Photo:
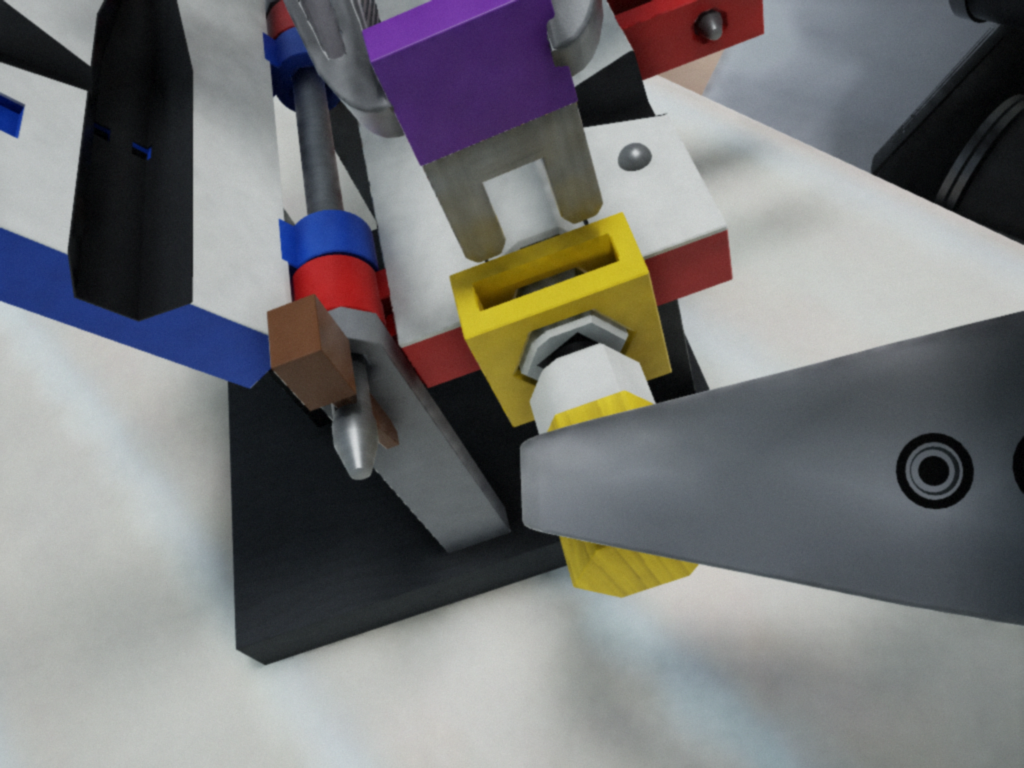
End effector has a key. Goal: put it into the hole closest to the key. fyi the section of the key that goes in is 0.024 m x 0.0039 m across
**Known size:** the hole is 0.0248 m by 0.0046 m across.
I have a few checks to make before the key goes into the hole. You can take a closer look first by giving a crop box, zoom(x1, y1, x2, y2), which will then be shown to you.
zoom(250, 0, 710, 460)
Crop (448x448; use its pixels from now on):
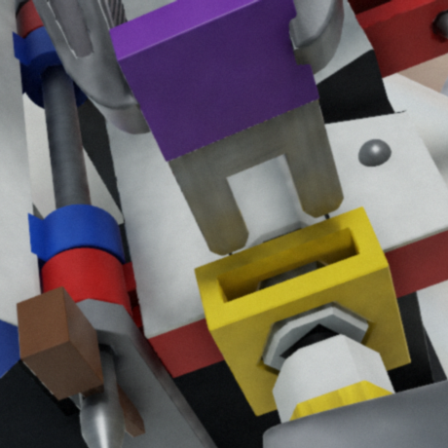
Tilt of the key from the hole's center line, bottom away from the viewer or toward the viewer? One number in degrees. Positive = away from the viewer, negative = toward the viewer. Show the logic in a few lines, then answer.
If it were straight, the key would be seen about 45° from end-on
It's seen about 46° from end-on
Its top leans 46 - 45 = 1° away from the viewer, so its bottom points toward the viewer
Answer: -1
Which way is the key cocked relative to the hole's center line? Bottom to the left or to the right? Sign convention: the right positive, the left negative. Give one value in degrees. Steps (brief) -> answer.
Bottom at (278, 229)
30 mm back along its center line: (225, 86)
If it were straight, that would be at (226, 88)
The difference has a component of 0.1 px to the left
At about 7.07 px/mm, that's 0.1 / 7.07 = 0.0 mm
Its top leans asin(0.0 / 30) = 0° that way
Answer: 0
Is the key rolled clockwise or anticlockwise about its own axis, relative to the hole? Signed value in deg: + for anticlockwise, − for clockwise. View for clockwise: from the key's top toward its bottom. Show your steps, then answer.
Across its bottom, its midline runs from (217, 254) to (340, 204)
Matched to the hole, that would run from (216, 252) to (341, 206)
So it's rolled about 2° anticlockwise
Answer: 2
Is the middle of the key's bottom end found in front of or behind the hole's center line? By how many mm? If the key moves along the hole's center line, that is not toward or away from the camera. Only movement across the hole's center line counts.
3.7 mm behind
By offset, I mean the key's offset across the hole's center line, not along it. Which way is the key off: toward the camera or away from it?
Away from the camera, 3.7 mm.
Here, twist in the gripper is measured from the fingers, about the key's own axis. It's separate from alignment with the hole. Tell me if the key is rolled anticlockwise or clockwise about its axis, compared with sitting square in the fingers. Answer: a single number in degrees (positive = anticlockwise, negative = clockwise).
7
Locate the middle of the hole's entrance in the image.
(286, 265)
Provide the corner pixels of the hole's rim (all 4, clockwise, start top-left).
(216, 276), (349, 227), (360, 253), (223, 303)
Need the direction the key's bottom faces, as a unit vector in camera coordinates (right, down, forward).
[0.28, 0.55, 0.79]
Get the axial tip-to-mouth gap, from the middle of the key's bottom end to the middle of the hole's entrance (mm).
5.0
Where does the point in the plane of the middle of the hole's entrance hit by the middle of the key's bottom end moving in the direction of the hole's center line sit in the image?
(285, 248)
